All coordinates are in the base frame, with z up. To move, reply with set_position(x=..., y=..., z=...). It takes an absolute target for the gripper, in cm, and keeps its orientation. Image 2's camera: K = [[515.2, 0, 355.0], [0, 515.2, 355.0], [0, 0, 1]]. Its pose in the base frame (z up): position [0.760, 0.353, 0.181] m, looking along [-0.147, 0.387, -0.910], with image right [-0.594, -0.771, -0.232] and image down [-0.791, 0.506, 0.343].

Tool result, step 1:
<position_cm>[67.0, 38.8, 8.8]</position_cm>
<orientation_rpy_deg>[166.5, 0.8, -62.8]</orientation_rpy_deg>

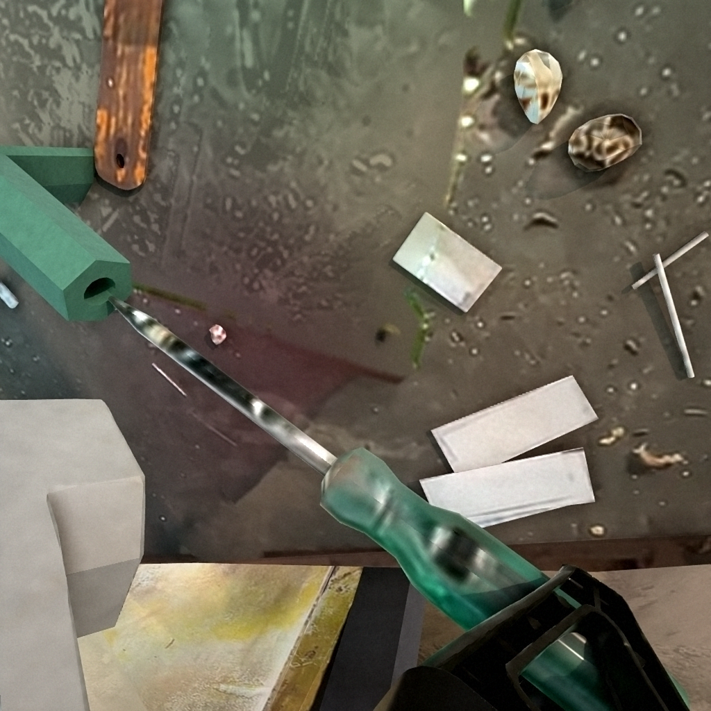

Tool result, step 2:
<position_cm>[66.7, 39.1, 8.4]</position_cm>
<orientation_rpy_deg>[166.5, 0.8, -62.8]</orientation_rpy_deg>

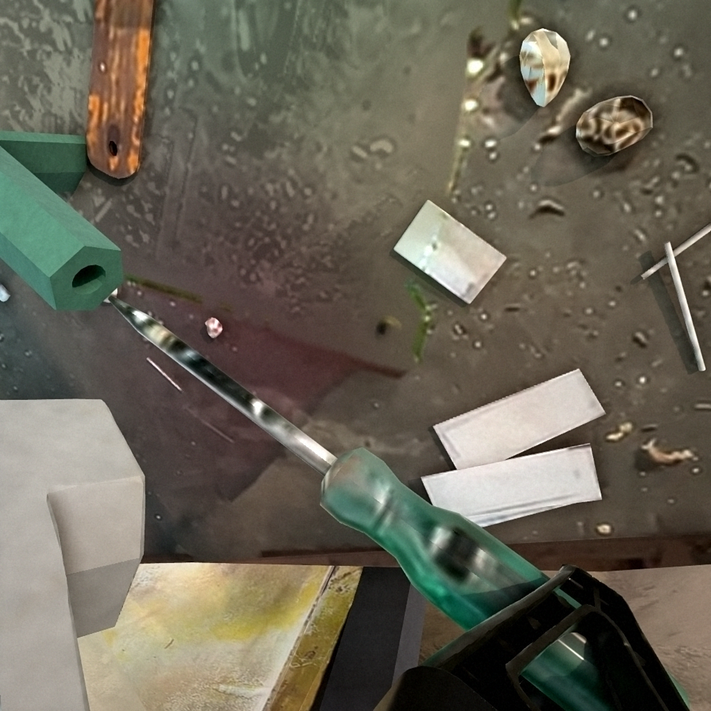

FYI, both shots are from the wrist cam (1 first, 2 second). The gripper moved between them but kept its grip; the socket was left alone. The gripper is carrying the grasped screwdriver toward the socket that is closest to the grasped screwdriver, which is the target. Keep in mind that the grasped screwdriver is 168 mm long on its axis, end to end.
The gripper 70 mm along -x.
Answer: set_position(x=59.7, y=39.1, z=8.4)

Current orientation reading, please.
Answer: [166.5, 0.8, -62.8]
